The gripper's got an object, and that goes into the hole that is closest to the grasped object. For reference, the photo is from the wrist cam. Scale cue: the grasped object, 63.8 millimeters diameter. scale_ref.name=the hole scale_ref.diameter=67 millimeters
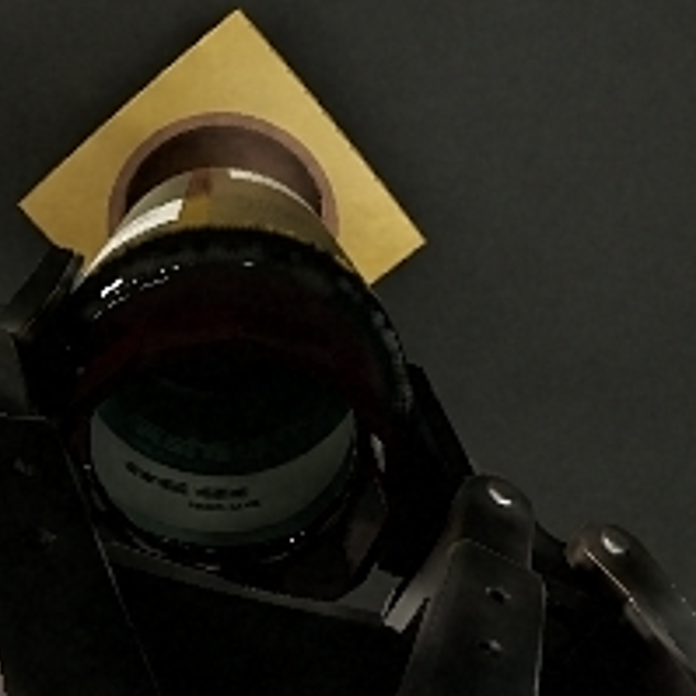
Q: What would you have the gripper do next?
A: Tilt the object's tail end 4° away from the camera, pivoting on its leading end. Move the object 0.0016 m left and 0.0057 m toward the camera. Then slide it straight in.

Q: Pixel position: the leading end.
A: (222, 278)

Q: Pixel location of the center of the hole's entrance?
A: (221, 228)

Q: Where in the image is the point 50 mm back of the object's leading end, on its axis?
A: (222, 340)

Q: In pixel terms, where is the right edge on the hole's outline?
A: (324, 239)

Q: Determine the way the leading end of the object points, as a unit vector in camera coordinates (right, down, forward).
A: [0.02, -0.27, 0.96]

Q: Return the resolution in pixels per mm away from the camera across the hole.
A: 3.0

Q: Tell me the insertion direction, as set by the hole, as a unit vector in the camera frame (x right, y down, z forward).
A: [0.05, -0.34, 0.94]

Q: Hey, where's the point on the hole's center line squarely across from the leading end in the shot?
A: (218, 258)

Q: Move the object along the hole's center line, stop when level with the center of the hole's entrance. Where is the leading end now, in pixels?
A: (225, 245)

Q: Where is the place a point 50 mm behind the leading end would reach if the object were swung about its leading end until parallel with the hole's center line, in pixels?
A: (215, 354)
